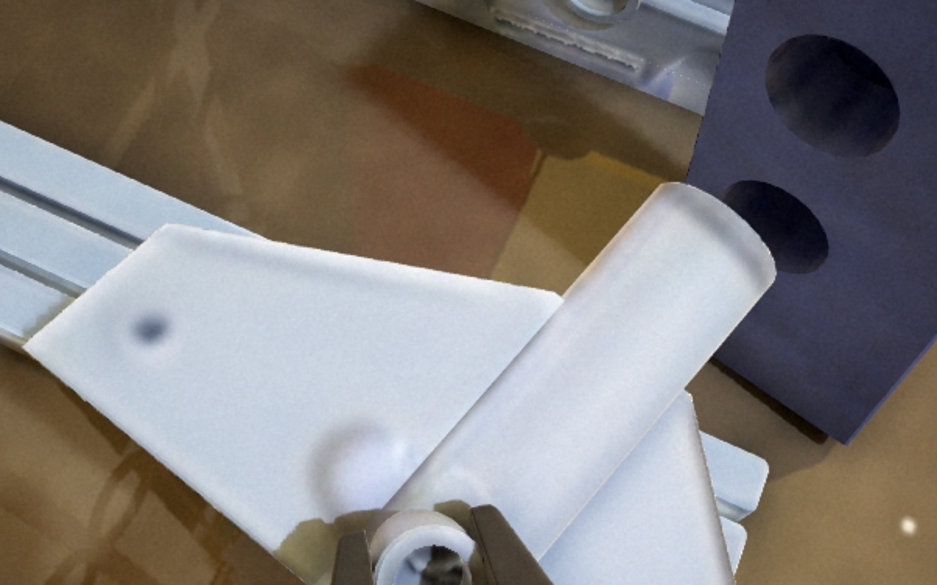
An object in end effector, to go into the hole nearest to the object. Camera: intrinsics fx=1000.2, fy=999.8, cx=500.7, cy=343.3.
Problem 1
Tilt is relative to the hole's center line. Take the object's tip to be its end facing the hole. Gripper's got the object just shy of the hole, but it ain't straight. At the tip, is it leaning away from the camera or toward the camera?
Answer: Toward
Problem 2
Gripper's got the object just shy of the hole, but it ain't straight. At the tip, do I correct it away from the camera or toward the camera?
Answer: Away
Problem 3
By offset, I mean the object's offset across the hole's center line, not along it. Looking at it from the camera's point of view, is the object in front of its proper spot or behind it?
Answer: behind
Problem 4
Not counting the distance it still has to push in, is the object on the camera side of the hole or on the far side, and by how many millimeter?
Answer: On the far side, 1.9 mm.
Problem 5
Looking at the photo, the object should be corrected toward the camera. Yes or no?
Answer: Yes
